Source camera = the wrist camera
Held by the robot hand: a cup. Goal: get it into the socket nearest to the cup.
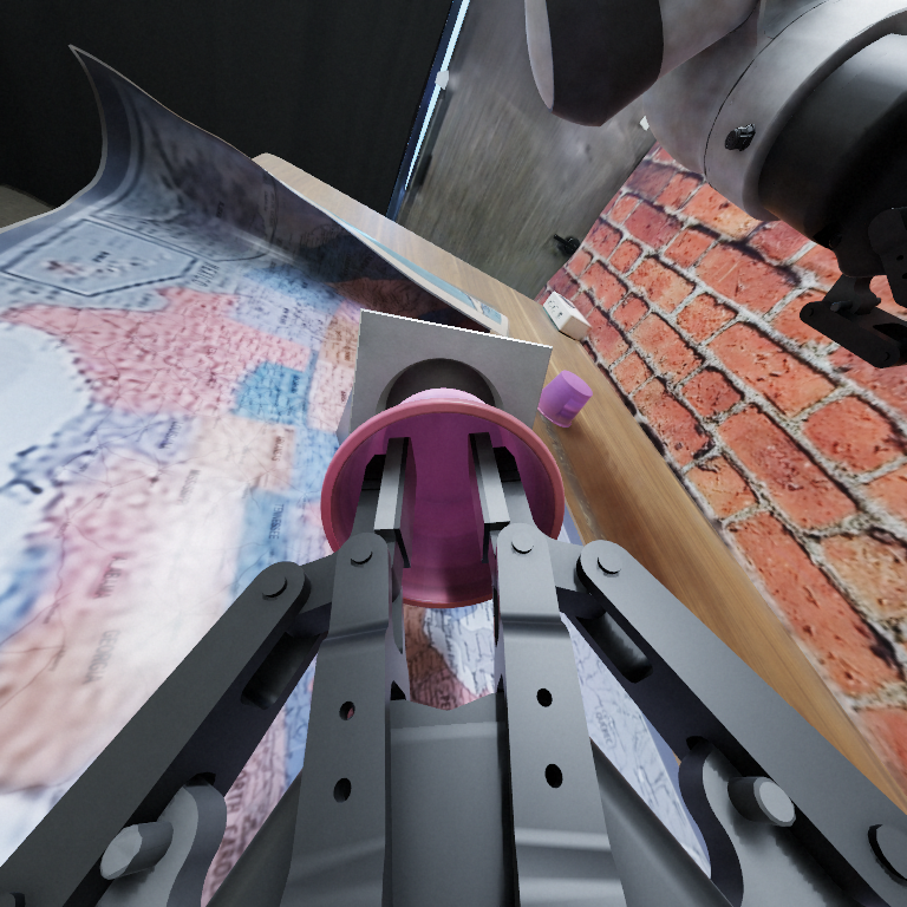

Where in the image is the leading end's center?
(443, 450)
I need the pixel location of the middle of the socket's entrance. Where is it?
(440, 426)
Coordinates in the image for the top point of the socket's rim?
(439, 358)
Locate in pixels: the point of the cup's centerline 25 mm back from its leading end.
(443, 476)
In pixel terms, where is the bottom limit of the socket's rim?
(441, 487)
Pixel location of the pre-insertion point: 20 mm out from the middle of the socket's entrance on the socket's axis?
(440, 435)
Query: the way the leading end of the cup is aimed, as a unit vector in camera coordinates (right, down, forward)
[-0.03, -0.39, 0.92]
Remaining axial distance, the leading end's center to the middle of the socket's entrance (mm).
Can't tell exactly from nearly end-on: probably 19 to 36 mm. A look from the side would settle it.
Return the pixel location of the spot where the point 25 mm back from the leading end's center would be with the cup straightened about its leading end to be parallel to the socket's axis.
(443, 468)
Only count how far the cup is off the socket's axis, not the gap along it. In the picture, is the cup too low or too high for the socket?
It's too low in the picture.
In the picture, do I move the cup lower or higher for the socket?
Move it higher in the picture.
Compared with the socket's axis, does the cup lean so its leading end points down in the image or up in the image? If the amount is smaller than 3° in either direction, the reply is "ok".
up
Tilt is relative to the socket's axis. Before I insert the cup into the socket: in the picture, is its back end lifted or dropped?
Dropped
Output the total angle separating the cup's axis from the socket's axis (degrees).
7
